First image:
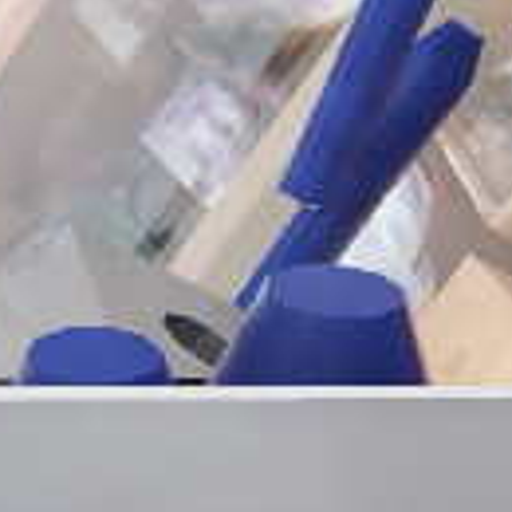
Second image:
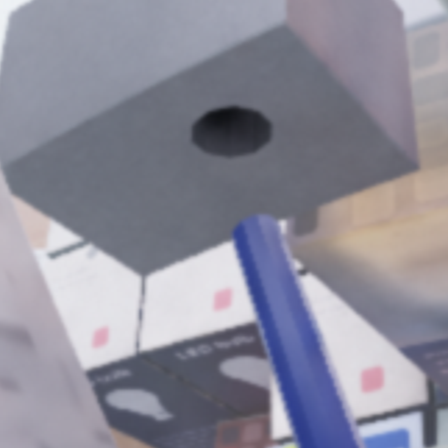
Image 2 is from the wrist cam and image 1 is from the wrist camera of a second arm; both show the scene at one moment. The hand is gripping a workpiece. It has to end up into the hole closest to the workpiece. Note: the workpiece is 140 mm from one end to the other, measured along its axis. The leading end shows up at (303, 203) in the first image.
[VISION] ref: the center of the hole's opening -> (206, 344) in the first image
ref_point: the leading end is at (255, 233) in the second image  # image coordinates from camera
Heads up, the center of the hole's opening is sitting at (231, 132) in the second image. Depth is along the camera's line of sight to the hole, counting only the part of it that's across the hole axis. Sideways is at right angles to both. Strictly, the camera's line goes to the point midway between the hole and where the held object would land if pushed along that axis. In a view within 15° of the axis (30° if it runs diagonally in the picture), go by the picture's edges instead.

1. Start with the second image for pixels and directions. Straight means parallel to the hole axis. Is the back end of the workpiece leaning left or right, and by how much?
Right, 12°

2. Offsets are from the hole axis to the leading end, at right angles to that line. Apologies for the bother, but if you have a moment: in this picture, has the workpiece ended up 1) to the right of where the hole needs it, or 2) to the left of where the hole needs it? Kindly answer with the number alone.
1

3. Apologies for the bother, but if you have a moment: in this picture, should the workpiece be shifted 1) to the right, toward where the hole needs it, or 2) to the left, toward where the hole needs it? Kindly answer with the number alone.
2

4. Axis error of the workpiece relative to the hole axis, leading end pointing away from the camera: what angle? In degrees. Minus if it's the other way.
+13

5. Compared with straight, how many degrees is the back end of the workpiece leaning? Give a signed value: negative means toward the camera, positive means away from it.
-13°

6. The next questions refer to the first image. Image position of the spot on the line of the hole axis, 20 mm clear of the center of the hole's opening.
(294, 220)

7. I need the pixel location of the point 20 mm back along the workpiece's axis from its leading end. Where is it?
(371, 56)

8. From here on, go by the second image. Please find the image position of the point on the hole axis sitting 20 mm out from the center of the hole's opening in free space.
(231, 228)

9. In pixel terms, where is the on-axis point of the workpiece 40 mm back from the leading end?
(323, 428)

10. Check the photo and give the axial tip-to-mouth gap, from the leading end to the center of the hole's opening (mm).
21.7 mm

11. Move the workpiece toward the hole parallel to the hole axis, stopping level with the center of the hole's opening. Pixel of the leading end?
(254, 129)

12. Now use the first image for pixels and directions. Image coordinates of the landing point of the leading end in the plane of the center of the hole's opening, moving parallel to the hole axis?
(208, 335)
